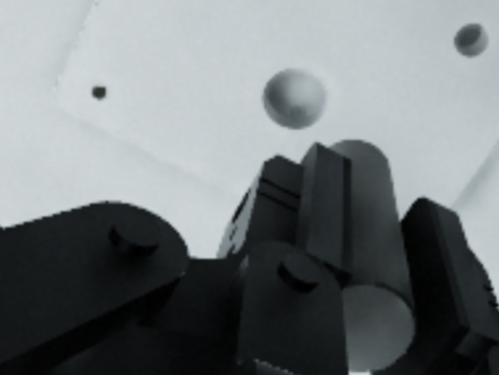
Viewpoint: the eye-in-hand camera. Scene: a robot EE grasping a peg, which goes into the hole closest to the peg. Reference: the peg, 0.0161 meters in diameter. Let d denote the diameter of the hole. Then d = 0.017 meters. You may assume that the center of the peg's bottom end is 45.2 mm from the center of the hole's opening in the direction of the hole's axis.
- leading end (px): [352, 173]
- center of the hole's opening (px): [295, 99]
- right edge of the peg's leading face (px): [390, 174]
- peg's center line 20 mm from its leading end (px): [354, 223]
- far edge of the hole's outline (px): [294, 129]
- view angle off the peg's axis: 27°
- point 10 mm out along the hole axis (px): [293, 113]
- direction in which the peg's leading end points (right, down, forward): [-0.06, -0.36, 0.93]
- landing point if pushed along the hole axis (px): [347, 97]
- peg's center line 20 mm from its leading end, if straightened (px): [355, 224]
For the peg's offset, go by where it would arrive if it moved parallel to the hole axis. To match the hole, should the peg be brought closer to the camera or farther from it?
Farther
